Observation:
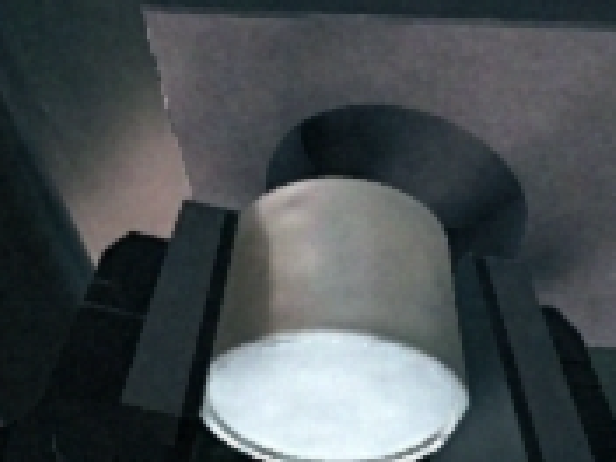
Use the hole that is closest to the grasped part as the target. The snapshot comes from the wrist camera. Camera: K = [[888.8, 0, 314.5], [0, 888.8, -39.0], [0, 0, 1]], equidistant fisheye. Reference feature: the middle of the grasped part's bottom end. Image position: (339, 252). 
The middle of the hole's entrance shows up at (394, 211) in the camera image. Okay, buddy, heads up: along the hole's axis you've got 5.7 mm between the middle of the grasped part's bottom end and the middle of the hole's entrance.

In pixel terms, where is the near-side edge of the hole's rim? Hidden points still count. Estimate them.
(429, 113)

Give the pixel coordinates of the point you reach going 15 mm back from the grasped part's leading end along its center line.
(334, 347)

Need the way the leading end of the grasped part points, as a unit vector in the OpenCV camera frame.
[0.06, -0.49, 0.87]

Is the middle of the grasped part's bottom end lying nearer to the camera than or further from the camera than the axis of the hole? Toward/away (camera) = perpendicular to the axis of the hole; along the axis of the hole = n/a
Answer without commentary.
further

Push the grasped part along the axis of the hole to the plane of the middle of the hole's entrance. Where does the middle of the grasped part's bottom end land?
(351, 221)

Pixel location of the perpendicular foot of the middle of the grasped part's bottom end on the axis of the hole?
(383, 242)
